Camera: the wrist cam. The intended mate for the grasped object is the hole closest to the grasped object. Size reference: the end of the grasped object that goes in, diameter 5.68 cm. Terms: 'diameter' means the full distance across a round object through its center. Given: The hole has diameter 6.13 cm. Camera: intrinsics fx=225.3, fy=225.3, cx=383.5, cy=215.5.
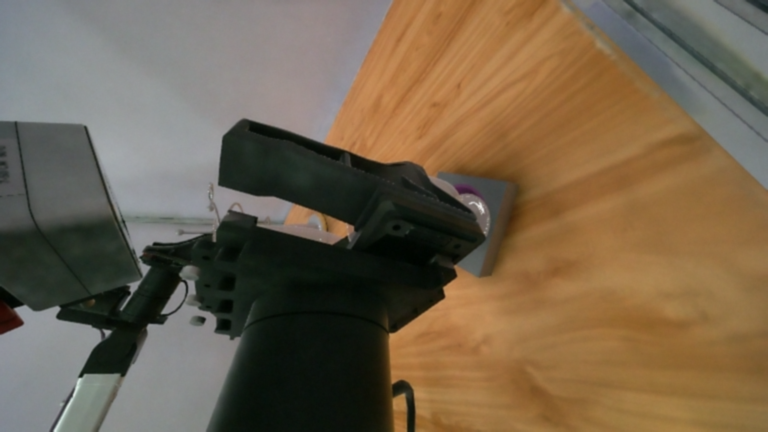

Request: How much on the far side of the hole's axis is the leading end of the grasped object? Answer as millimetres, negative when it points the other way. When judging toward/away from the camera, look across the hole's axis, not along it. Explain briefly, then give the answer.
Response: Leading end at [464, 222], hole at [456, 215]
Gap along the axis ≈ 3.0 mm
Pushed straight in, it lands at [466, 222]
Its miss has a component of 10.1 px nearer to the camera
Scale that way ≈ 0.82 px/mm
Offset = 10.1 / 0.82 = 12.3 mm
Answer: -12.3

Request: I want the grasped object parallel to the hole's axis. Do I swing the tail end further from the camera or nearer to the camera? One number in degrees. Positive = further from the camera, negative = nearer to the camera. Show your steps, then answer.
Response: Leading end at [464, 222]
10 mm back along its center line: [458, 221]
If it were straight, that would be at [458, 221]
The difference has a component of 0.3 px further from the camera
At about 0.85 px/mm, that's 0.3 / 0.85 = 0.4 mm
Its tail end leans asin(0.4 / 10) = 2° that way, so its leading end points nearer to the camera
Answer: -2

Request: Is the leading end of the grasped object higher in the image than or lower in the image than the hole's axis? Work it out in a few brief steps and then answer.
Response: Leading end at [464, 222], hole at [456, 215]
Gap along the axis ≈ 3.0 mm
Pushed straight in, it lands at [466, 222]
Its miss has a component of 5.6 px toward the bottom of the picture
Scale that way ≈ 0.97 px/mm
Offset = 5.6 / 0.97 = 5.8 mm
Answer: lower
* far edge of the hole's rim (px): [435, 214]
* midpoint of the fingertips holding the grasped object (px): [382, 197]
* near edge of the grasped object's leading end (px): [490, 224]
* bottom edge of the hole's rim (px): [454, 244]
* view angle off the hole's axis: 38°
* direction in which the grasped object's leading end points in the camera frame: [0.84, 0.11, 0.54]
